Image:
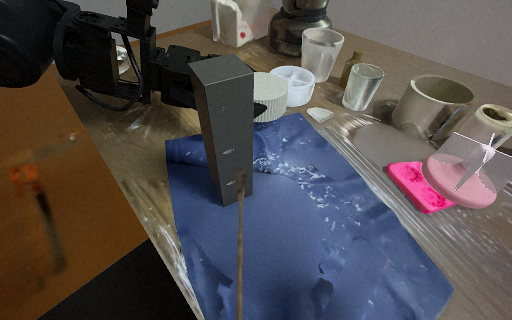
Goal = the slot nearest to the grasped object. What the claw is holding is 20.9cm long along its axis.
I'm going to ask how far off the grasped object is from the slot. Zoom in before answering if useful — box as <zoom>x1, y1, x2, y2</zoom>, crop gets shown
<zoom>200, 110, 300, 210</zoom>
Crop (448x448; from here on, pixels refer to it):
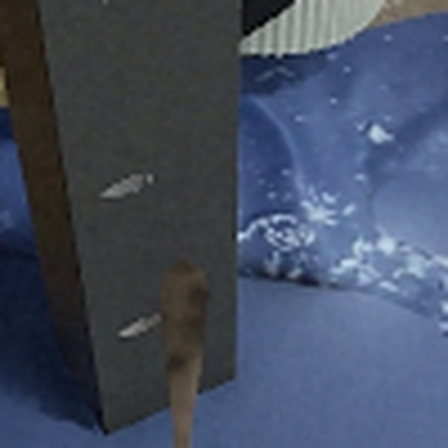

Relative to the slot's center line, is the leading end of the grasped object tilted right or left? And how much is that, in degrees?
Right, 24.8°

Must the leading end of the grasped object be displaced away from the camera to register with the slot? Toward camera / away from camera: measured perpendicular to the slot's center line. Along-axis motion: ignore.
Yes

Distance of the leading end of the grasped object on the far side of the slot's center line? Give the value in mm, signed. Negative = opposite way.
-7.0

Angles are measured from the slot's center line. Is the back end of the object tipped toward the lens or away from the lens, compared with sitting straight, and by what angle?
Toward the lens, 10.3°
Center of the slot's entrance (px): (128, 186)
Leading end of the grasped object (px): (184, 258)
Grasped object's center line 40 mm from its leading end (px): (183, 426)
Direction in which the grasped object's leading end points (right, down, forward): [-0.03, -0.73, 0.68]
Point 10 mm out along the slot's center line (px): (146, 214)
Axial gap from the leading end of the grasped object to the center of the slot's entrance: 30.7 mm
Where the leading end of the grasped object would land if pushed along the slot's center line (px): (123, 164)
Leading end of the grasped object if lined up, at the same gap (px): (188, 279)
